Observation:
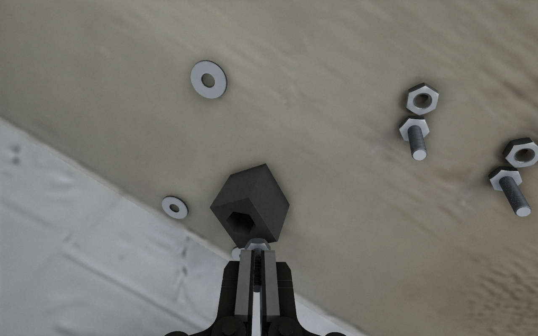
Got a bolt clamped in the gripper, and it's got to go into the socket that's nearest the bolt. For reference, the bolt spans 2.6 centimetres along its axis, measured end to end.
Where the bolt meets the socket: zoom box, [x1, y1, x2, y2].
[200, 190, 310, 300]
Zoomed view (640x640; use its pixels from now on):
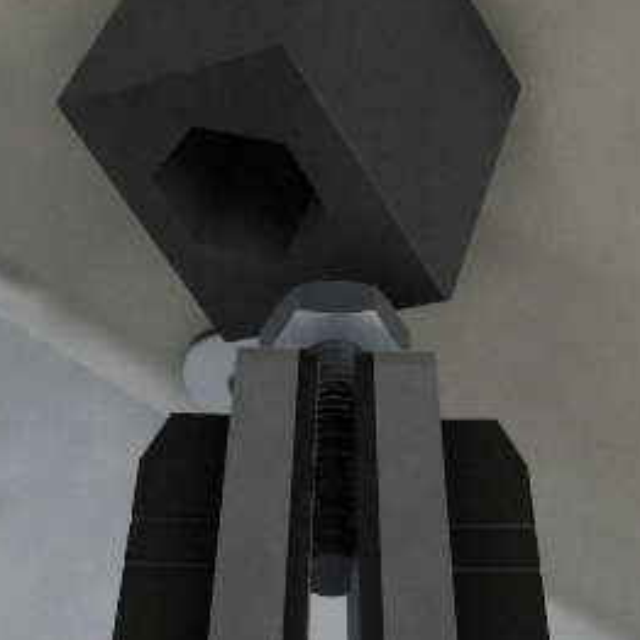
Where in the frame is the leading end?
(335, 329)
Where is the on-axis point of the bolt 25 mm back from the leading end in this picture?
(332, 559)
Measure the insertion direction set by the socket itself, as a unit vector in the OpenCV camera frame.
[0.26, -0.54, 0.80]
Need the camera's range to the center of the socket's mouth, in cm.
18.0 cm
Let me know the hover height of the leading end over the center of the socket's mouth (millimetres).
10 mm
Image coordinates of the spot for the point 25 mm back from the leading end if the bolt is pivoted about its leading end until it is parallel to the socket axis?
(243, 563)
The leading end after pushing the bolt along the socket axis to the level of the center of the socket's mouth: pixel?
(365, 252)
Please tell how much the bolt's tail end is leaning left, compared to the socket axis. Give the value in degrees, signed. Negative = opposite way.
-14.2
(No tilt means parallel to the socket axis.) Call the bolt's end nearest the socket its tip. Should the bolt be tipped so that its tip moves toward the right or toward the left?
Its tip should move toward the right.
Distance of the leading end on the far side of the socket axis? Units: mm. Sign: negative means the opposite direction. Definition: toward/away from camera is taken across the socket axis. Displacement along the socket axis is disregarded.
0
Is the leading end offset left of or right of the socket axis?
Right
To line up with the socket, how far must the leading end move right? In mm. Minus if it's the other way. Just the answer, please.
-13
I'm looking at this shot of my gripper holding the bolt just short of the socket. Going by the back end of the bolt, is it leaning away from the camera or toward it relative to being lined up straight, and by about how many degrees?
Toward the camera, 8.6°
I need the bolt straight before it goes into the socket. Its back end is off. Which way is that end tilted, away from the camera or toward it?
Toward the camera.
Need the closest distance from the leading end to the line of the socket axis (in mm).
13 mm
